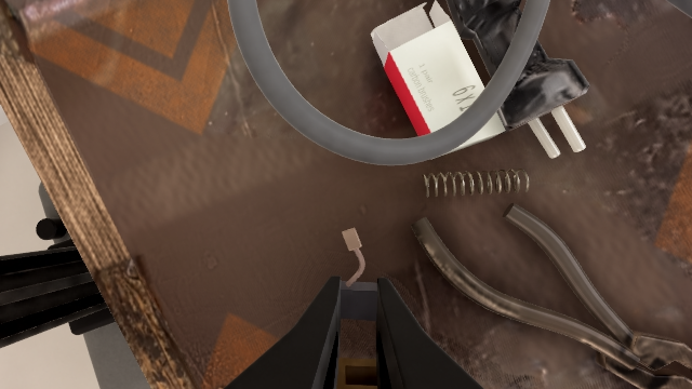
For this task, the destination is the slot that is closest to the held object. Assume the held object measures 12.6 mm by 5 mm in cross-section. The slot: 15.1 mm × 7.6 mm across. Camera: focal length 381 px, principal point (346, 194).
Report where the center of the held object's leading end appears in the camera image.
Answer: (358, 315)
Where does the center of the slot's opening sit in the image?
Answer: (368, 375)
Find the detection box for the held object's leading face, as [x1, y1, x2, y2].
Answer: [337, 309, 379, 321]
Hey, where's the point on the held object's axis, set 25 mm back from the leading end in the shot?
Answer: (357, 238)
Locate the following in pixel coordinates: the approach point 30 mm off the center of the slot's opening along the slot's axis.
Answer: (369, 295)
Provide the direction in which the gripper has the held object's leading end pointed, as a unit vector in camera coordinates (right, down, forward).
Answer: [0.02, 0.96, 0.29]
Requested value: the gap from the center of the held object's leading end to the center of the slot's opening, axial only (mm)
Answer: 21.6 mm
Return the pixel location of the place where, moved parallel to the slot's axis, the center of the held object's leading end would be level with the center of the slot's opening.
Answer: (358, 371)
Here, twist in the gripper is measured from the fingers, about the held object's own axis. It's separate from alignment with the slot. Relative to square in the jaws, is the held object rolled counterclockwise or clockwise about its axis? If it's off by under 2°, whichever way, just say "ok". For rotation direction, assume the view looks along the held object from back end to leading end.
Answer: clockwise
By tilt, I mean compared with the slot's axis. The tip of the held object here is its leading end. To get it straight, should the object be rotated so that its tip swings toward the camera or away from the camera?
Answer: Away from the camera
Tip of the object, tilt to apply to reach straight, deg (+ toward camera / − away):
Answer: -4°
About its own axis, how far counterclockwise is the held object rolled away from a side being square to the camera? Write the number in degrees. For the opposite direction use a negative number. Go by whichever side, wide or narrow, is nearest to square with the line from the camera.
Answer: -6
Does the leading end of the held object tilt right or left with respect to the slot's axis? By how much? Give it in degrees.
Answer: right, 1°
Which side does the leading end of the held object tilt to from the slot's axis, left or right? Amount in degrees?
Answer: right, 1°
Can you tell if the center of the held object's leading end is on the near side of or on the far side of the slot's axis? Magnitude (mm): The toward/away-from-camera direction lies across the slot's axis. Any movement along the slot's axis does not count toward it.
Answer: far side, 1.7 mm
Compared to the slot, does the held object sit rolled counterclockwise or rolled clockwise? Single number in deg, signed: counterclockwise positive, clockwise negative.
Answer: -5
